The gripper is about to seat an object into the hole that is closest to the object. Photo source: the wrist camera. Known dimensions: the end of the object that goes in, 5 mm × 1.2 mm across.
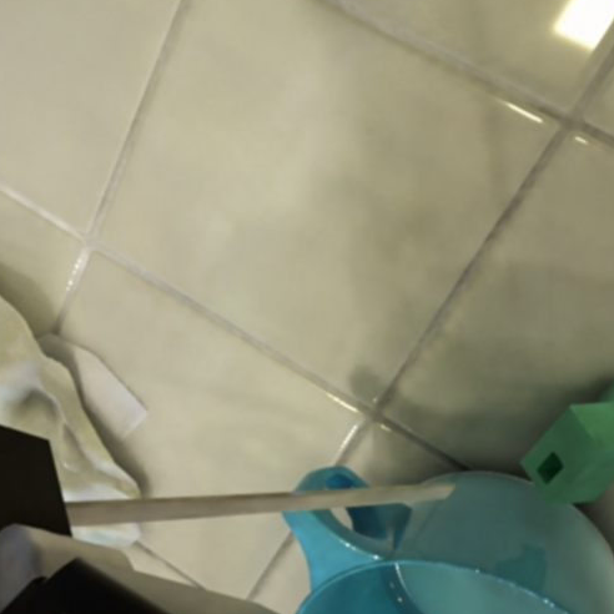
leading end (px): (449, 490)
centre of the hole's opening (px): (549, 468)
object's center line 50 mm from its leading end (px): (351, 496)
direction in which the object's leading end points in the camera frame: [0.67, 0.15, 0.73]
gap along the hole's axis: 35 mm
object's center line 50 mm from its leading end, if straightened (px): (280, 509)
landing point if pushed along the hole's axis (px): (552, 479)
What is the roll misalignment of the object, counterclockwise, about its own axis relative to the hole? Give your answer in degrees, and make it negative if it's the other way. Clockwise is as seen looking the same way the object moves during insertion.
8.9
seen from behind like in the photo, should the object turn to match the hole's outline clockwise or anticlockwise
clockwise
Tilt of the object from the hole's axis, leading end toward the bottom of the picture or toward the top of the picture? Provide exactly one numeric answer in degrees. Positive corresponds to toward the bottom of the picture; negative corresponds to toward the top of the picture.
1.4
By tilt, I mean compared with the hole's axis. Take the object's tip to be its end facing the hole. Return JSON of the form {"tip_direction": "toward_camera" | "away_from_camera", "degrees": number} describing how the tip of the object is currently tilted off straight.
{"tip_direction": "away_from_camera", "degrees": 26.0}
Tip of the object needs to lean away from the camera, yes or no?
No
